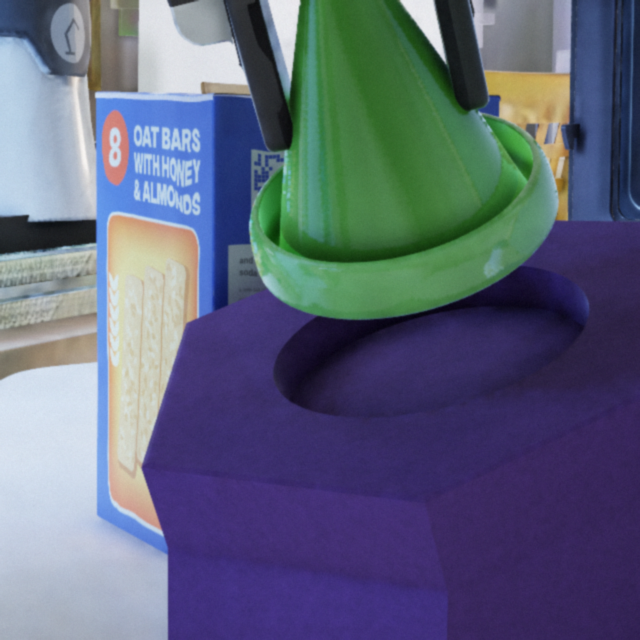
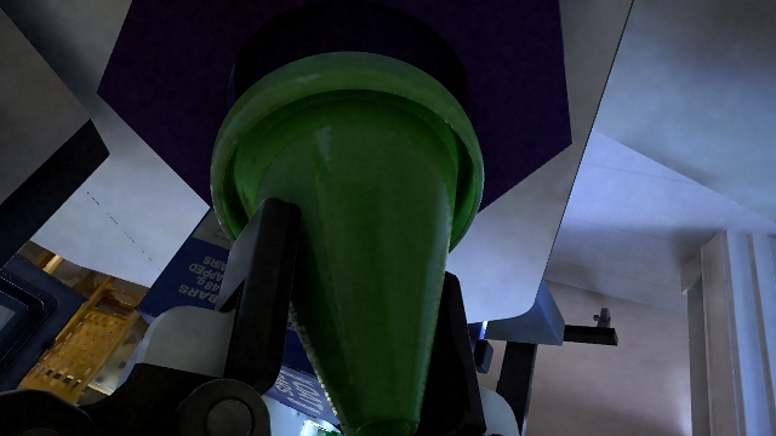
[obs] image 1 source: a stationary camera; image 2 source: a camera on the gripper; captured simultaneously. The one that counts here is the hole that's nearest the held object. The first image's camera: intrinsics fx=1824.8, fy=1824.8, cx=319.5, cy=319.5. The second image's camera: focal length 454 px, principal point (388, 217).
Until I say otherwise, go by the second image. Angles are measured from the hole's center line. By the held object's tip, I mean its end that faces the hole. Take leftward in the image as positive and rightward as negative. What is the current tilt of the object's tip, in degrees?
5.2°

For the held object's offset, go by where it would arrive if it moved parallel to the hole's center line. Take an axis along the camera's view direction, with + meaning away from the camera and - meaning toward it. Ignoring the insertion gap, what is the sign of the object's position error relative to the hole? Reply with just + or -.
-

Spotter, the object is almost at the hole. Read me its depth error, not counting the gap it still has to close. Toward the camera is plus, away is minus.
+1 mm

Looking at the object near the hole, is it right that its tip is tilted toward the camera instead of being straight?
No

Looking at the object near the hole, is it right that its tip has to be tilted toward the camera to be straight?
Yes
